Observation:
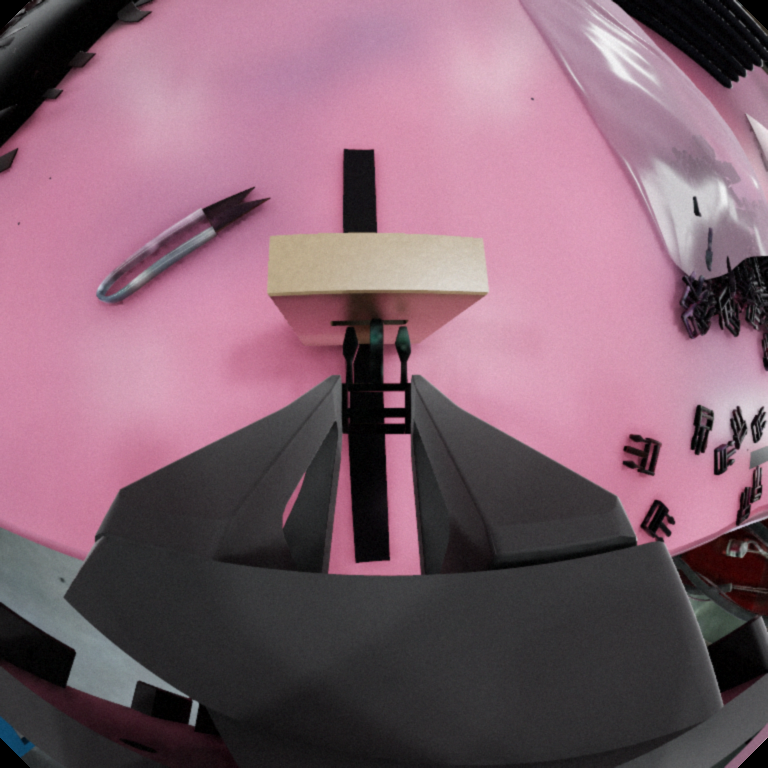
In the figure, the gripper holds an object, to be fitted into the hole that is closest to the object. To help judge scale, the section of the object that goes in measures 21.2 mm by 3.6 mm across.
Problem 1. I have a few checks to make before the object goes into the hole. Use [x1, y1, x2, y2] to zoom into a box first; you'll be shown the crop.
[280, 250, 490, 460]
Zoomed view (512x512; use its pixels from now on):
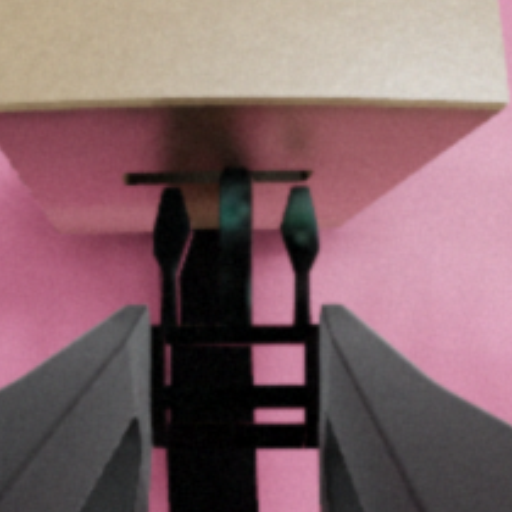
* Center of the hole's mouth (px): x=217, y=177
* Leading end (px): x=236, y=169
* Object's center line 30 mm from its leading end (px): x=235, y=403
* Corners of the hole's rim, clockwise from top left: x=122, y=173, x=315, y=170, x=305, y=182, x=123, y=185
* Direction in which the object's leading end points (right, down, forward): [0.00, -1.00, 0.08]
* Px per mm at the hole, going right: 7.4
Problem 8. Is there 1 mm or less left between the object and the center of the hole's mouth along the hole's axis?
Yes
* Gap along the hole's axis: 0 mm
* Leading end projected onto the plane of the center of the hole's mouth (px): x=236, y=168
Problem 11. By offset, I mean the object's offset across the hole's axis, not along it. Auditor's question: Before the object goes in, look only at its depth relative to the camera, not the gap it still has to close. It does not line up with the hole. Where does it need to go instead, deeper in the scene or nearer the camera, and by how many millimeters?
Deeper in the scene, 5 mm
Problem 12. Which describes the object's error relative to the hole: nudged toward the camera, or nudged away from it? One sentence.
It's nudged toward the camera.
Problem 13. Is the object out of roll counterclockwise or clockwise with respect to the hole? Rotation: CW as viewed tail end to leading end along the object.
Counterclockwise
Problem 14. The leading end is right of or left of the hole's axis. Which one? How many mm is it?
Right, 3 mm
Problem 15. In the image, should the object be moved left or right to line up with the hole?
Left
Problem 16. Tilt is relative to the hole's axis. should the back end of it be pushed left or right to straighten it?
right
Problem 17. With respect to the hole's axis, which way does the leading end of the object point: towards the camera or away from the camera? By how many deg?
Away, 3°
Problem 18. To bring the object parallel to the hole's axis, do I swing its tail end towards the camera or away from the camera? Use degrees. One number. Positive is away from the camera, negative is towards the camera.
3
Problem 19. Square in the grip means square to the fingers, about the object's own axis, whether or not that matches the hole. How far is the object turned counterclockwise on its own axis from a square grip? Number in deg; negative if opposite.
2
